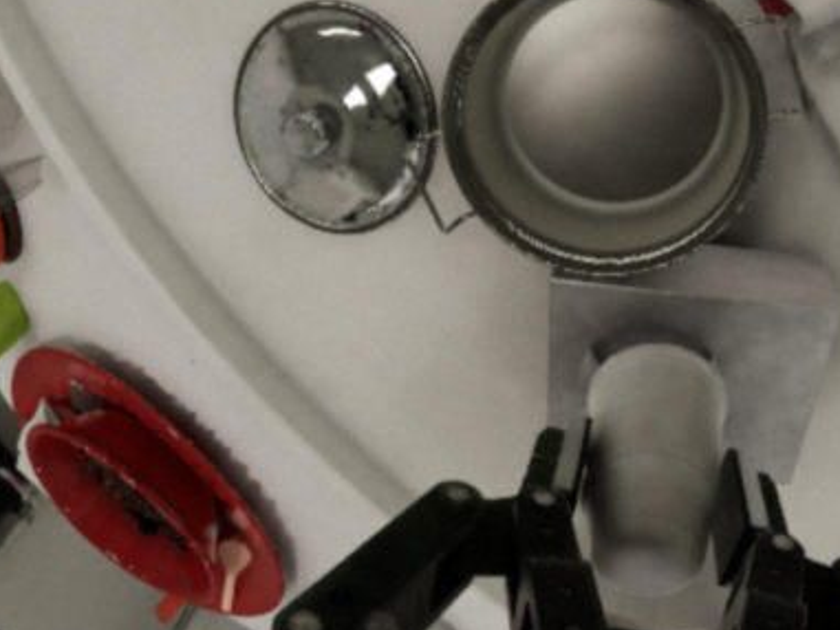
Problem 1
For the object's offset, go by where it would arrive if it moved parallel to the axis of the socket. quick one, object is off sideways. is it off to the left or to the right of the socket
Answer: to the right

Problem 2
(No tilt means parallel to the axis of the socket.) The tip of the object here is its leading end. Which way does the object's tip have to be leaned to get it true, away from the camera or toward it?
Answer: Toward

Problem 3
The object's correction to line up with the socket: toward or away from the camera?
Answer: Away

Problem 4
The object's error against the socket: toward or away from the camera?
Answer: Toward
